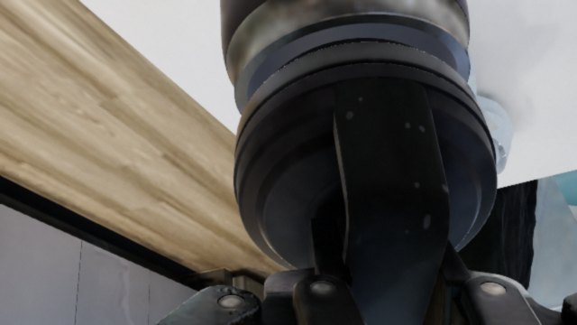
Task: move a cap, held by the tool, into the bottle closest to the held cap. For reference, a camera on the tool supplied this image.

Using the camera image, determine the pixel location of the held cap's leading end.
[355, 131]
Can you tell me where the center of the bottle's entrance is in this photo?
[351, 92]
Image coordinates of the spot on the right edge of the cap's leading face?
[464, 115]
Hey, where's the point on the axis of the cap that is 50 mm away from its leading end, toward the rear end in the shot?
[373, 251]
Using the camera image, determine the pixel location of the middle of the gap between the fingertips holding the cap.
[368, 250]
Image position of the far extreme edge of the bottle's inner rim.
[358, 142]
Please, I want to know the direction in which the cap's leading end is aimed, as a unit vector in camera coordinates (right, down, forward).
[-0.02, -0.67, 0.74]
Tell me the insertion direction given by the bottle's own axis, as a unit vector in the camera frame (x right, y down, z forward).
[-0.07, -0.88, 0.46]
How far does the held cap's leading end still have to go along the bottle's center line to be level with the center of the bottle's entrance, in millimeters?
15.0 mm
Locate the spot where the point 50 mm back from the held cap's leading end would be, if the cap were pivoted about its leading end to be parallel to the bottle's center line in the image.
[377, 282]
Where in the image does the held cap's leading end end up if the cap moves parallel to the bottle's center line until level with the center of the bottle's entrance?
[350, 93]
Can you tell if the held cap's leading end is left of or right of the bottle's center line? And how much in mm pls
Left, 0.5 mm
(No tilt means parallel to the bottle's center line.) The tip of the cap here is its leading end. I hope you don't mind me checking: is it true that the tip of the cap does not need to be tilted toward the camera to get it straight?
No
